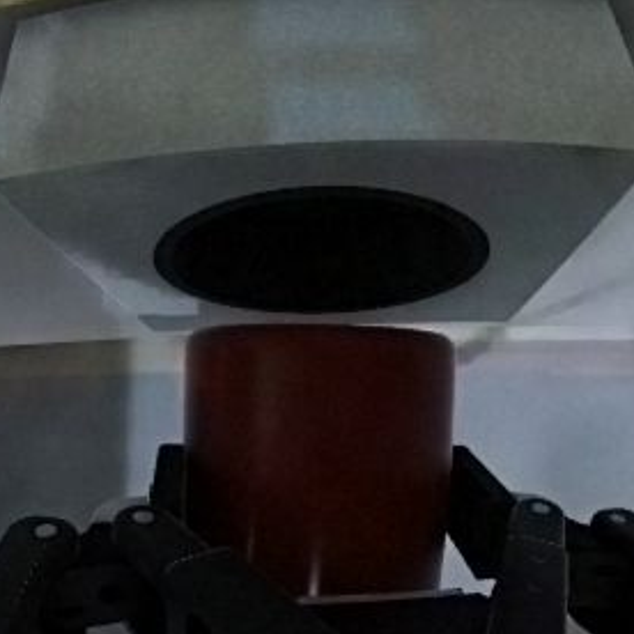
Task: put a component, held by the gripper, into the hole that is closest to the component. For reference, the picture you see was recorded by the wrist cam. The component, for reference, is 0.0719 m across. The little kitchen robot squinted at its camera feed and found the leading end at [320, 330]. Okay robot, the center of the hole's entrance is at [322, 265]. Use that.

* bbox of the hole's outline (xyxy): [171, 197, 471, 309]
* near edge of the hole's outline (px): [319, 196]
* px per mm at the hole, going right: 4.1
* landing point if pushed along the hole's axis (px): [319, 289]
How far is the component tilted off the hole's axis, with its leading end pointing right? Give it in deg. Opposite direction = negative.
3
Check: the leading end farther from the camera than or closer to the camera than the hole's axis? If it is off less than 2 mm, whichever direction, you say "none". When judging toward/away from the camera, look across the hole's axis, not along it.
farther
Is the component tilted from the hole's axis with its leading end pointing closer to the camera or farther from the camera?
closer
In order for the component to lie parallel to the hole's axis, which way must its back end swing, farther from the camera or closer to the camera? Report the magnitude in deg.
closer, 12°
